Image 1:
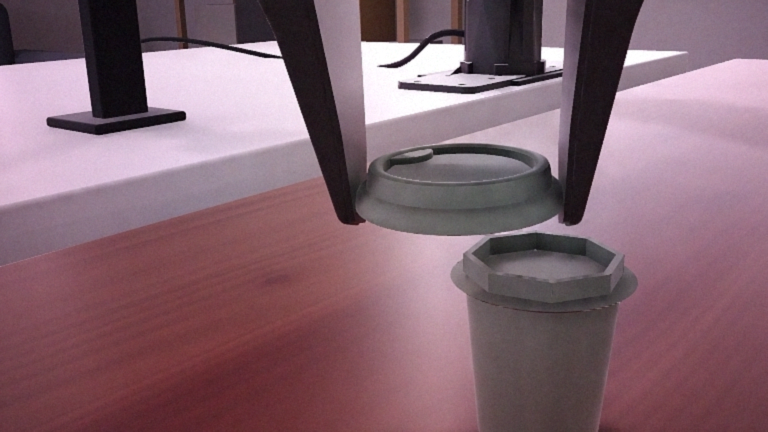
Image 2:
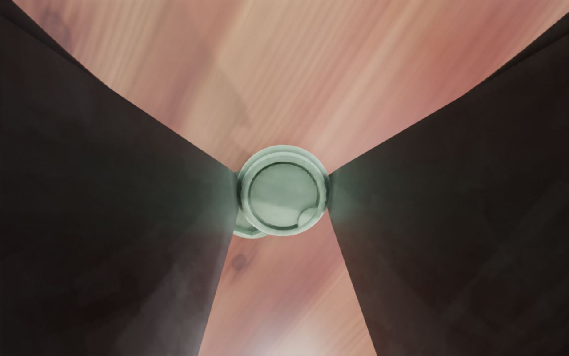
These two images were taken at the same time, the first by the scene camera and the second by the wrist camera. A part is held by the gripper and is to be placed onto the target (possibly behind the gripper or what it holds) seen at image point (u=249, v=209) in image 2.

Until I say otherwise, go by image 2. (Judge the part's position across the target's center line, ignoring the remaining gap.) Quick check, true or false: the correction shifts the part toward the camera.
False
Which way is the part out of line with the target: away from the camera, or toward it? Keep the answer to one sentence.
It is out of line toward the camera.
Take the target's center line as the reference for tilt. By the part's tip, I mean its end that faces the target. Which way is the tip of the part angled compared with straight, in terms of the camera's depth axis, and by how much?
Away from the camera, 2°
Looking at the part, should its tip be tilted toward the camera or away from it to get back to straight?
toward
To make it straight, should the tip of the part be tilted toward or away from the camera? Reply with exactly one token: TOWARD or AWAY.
TOWARD
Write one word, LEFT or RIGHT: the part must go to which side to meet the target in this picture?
LEFT
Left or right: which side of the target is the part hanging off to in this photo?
right
